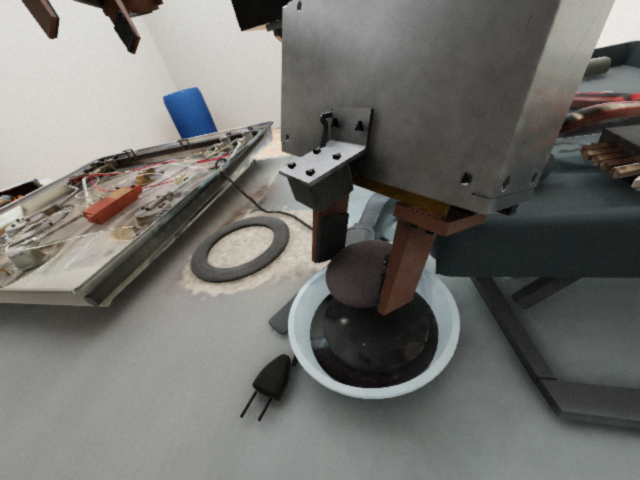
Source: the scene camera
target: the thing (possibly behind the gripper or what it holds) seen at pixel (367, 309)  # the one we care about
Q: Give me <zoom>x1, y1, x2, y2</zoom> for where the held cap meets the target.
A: <zoom>260, 200, 540, 480</zoom>
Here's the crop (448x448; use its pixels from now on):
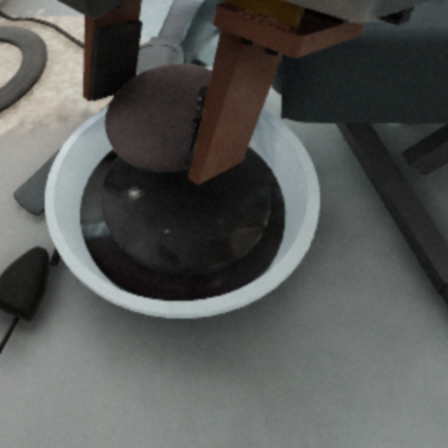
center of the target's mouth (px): (172, 174)
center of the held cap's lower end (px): (169, 116)
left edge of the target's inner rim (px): (54, 189)
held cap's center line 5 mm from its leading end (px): (167, 109)
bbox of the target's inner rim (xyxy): [54, 93, 307, 301]
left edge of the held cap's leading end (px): (107, 129)
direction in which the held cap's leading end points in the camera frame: [0.31, 0.70, 0.64]
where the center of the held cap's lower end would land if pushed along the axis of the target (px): (173, 138)
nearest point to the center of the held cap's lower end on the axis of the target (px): (168, 152)
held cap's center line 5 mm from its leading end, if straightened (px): (168, 108)

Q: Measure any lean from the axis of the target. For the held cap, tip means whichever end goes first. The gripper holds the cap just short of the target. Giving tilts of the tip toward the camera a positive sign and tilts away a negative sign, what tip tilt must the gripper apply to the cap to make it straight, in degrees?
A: +6°

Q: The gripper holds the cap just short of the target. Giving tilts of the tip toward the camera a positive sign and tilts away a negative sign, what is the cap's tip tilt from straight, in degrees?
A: -6°

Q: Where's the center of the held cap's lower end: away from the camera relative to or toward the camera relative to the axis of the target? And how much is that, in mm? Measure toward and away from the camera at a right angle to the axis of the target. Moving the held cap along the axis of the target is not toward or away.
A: away, 20.3 mm

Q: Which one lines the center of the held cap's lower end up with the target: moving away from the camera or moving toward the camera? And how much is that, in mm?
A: toward, 20.3 mm

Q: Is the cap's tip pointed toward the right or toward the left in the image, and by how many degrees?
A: Toward the right, 6°

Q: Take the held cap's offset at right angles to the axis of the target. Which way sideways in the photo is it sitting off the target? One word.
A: right
